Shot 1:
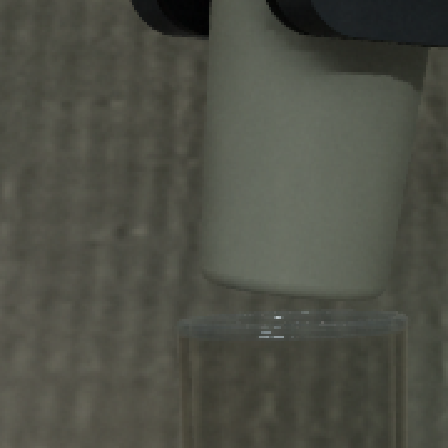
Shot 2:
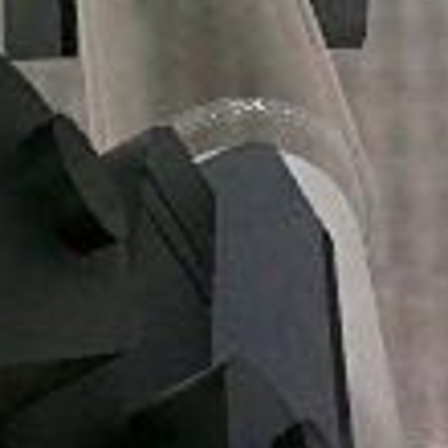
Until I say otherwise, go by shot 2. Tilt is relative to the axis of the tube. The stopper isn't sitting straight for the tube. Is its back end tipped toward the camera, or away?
Toward
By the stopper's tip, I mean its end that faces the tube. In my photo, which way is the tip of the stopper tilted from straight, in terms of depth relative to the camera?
Away from the camera
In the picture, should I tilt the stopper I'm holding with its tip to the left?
Yes
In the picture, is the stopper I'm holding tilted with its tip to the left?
No
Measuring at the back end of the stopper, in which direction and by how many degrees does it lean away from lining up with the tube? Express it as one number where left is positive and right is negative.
+7°
